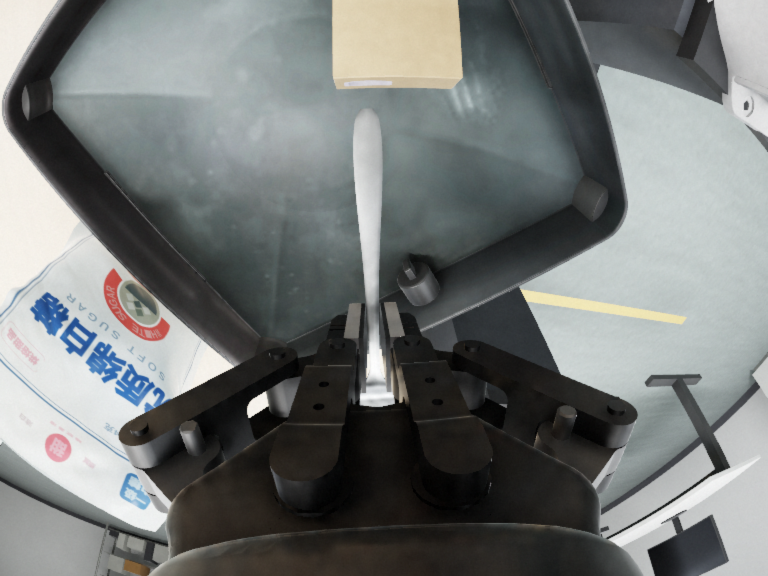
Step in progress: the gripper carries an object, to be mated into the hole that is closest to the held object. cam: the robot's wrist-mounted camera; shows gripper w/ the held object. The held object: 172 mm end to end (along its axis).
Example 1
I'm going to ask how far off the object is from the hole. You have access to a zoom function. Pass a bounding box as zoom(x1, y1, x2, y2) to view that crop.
zoom(270, 50, 450, 230)
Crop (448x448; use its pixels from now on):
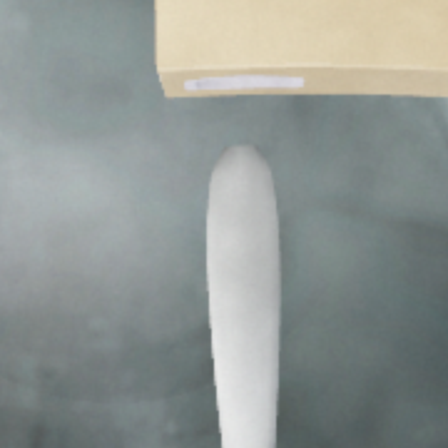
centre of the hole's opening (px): (244, 82)
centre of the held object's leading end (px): (240, 146)
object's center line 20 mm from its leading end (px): (243, 275)
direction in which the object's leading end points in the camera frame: [-0.02, -0.93, -0.37]
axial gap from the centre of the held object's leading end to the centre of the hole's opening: 11.4 mm
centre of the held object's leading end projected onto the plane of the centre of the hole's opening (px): (239, 75)

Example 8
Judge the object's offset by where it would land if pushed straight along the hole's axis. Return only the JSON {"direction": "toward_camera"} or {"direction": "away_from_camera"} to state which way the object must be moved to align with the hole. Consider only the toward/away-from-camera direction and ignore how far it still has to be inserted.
{"direction": "away_from_camera"}

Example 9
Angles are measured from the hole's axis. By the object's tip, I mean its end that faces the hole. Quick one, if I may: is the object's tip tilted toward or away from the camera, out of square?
Toward

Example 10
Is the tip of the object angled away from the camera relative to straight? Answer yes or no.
no

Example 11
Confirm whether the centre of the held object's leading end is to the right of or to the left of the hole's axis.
left

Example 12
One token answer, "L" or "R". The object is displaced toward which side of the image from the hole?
L
